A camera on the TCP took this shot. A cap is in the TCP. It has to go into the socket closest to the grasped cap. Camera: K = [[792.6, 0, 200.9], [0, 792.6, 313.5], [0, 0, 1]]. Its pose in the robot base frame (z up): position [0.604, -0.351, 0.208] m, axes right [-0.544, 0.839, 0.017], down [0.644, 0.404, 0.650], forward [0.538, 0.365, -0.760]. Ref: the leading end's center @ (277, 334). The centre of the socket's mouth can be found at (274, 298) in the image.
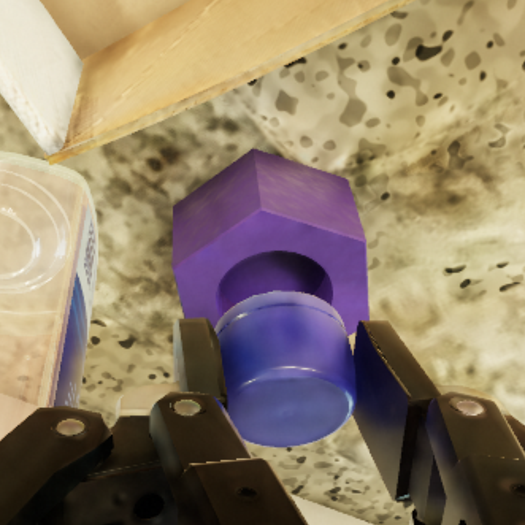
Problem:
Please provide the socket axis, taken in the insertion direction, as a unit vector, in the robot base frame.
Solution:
[0.00, 0.00, -1.00]
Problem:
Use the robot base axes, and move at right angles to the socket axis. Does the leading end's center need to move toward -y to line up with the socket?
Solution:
No
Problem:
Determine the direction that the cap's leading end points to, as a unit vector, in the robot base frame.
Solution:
[-0.09, -0.08, -0.99]
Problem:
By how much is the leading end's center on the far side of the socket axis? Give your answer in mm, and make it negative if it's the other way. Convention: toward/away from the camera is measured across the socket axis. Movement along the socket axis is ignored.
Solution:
-19.6
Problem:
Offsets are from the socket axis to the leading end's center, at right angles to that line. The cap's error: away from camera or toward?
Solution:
Toward the camera.
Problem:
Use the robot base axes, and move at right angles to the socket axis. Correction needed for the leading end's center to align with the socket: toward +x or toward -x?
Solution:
+x
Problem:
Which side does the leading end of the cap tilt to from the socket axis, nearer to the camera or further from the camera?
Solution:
Nearer
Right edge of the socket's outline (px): (333, 290)
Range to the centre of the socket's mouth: 22.1 cm
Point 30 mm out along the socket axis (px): (284, 374)
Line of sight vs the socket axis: 39.9 degrees
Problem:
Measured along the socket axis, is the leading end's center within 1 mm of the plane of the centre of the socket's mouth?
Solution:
No
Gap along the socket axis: 36.4 mm
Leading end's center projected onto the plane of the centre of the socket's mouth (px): (265, 241)
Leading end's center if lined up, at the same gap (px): (287, 393)
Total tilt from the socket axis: 7.0 degrees
